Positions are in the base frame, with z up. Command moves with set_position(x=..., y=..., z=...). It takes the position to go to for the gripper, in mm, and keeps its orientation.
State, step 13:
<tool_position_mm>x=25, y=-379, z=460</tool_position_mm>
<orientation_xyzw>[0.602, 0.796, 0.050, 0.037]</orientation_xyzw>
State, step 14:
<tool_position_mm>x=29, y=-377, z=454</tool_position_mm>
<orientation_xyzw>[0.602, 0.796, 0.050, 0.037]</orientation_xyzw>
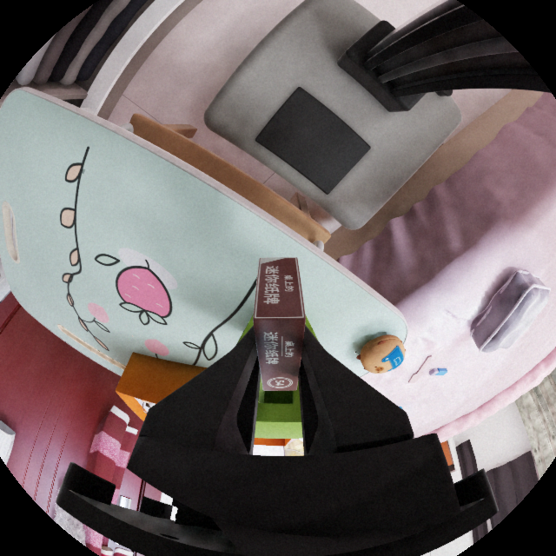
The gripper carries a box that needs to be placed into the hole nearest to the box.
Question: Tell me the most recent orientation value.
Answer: [0.602, 0.796, 0.050, 0.037]

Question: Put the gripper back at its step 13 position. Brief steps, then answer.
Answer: Now at x=29, y=-377, z=454
Move by x=-4, y=-2, z=6
x: 29 - 4 = 25
y: -377 - 2 = -379
z: 454 + 6 = 460
Answer: set_position(x=25, y=-379, z=460)
